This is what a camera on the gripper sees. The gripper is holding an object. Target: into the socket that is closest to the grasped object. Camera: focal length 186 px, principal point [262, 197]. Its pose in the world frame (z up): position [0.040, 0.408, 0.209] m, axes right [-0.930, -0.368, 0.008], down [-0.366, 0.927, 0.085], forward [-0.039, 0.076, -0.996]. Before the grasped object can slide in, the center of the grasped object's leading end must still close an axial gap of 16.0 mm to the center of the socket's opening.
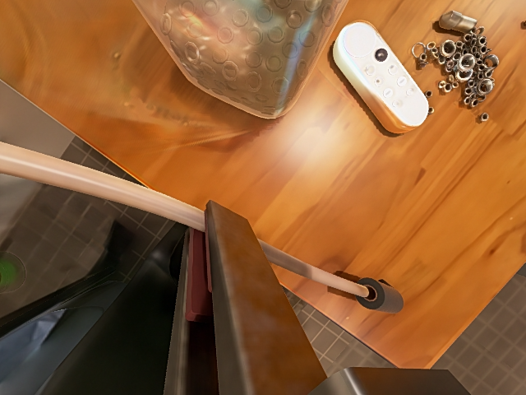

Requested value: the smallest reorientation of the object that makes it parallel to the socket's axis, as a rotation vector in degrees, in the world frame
[0, -3, -1]

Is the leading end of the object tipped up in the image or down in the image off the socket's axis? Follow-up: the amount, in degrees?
0°

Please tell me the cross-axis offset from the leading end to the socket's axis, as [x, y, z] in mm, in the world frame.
[1.1, 0.5, -1.7]

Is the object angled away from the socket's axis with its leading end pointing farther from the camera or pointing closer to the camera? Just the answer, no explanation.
Closer

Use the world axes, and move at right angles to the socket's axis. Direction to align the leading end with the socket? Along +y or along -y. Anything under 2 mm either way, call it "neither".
neither
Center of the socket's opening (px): [368, 292]
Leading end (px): [363, 291]
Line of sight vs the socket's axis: 21°
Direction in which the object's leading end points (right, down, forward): [0.76, 0.41, 0.51]
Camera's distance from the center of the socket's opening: 21.4 cm
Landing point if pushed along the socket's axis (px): [371, 293]
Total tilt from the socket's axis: 4°
